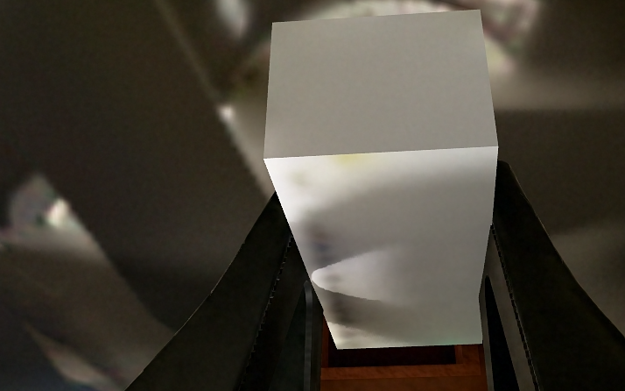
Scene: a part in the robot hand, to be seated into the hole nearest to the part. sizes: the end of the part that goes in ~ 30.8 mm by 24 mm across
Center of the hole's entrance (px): (390, 317)
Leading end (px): (406, 294)
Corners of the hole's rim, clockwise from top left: (324, 274), (454, 269), (463, 363), (321, 367)
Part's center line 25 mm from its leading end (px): (405, 237)
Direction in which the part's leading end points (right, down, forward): [0.06, 0.45, 0.89]
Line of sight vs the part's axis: 25 degrees
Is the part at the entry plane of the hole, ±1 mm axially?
No
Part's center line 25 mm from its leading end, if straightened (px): (407, 226)
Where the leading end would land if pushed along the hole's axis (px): (406, 317)
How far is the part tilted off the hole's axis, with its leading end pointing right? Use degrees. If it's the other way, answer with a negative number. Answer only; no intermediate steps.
1
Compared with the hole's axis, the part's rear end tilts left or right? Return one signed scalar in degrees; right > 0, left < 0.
-1
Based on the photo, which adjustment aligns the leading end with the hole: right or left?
Left
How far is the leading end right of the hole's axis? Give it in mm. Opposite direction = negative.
3.6
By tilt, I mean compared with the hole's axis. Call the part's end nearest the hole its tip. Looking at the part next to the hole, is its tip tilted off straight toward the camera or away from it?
Its tip is tilted off away from the camera.
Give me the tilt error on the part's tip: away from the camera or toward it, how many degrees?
Away from the camera, 5°
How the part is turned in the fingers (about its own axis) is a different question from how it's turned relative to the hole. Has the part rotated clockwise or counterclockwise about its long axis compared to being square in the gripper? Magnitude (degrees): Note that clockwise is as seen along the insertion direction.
1 degree counterclockwise
